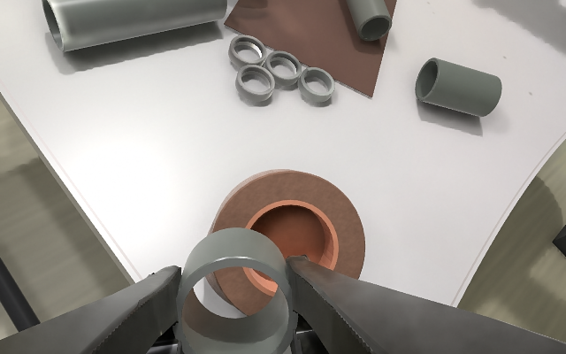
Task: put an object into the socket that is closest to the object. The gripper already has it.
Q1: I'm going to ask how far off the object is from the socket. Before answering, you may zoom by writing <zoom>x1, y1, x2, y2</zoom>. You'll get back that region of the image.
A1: <zoom>50, 24, 380, 354</zoom>
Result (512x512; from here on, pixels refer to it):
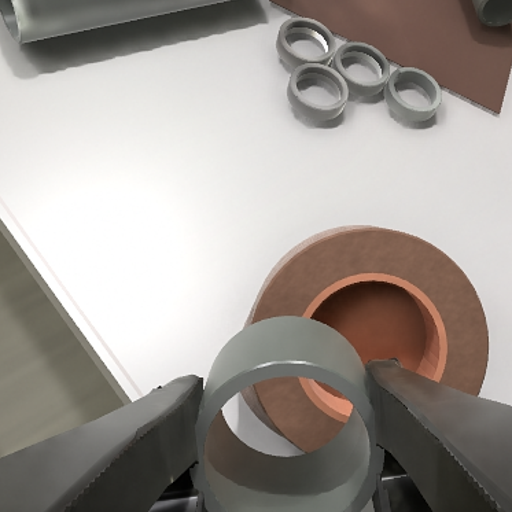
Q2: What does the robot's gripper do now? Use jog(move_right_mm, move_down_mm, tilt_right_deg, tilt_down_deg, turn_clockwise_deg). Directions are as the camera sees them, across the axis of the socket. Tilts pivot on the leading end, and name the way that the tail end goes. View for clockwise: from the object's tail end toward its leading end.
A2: jog(18.4, 0.2, 1, -7, 0)
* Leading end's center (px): [287, 393]
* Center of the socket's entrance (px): [371, 350]
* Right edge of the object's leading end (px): [367, 391]
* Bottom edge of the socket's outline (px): [371, 419]
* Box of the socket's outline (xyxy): [301, 280, 440, 419]
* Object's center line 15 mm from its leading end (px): [287, 433]
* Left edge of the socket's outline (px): [301, 352]
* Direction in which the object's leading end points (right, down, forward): [-0.10, -0.16, 0.98]
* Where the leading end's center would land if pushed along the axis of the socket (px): [284, 351]
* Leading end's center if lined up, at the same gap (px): [399, 390]
